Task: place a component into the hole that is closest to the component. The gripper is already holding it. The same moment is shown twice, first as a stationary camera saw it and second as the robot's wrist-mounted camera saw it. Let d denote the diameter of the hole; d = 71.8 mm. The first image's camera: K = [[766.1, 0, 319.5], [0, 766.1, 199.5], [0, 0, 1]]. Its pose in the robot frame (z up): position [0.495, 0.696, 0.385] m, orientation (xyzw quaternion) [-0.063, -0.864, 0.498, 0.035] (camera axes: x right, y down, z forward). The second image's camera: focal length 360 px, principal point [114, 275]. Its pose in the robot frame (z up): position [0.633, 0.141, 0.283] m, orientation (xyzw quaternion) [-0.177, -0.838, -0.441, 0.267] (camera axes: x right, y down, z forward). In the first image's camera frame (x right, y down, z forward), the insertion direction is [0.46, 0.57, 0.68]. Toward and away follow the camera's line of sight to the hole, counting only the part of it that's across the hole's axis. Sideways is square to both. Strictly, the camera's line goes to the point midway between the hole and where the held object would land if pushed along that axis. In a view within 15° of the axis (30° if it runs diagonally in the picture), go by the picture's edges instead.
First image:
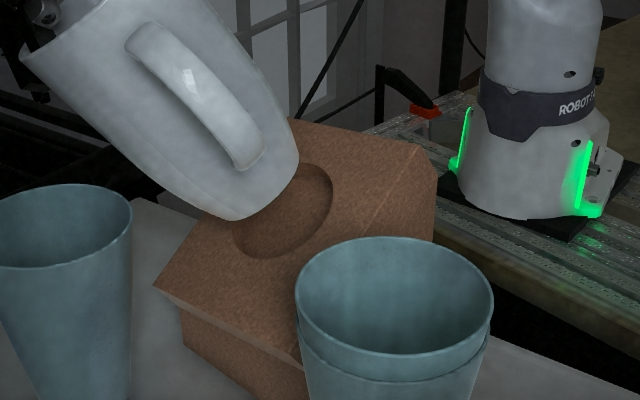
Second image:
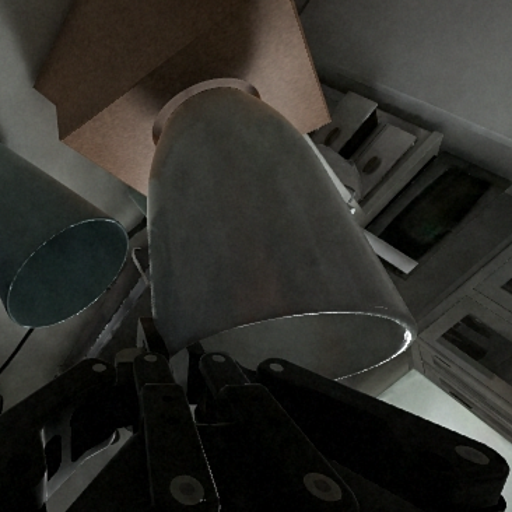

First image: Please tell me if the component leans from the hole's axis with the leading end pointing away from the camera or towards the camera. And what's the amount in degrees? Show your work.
If it were straight, the component would be seen about 51° from end-on
It's seen about 64° from end-on
Its back end leans 64 - 51 = 13° away from the camera, so its leading end points towards the camera
Answer: Towards, 13°
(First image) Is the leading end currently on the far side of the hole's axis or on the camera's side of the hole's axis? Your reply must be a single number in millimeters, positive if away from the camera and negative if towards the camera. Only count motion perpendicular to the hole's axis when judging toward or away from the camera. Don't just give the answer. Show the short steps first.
The first image: leading end at [259, 183], hole at [281, 209]
The second image: leading end at [210, 134], hole at [205, 124]
Let g be the gap along the axis, d the offset away from the first image's camera, and s the offset to the right in the first image
s ≈ 0.3 mm
In the first image it looks 20.4 mm out along the axis: 0.75 g + 0.66 d = 20.4
In the second image it looks 6.8 mm out along the axis: 0.78 g - 0.62 d + 0.07 s = 6.8
Solving: g = 17.5 mm, d = 11.1 mm
Answer: 11.1
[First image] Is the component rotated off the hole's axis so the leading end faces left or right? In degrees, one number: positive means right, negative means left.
1
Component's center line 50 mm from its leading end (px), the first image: [207, 126]
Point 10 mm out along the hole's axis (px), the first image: [273, 199]
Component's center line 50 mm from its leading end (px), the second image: [227, 192]
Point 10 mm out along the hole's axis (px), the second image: [208, 136]
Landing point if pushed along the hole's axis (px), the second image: [204, 112]
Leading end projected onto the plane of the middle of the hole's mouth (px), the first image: [273, 200]
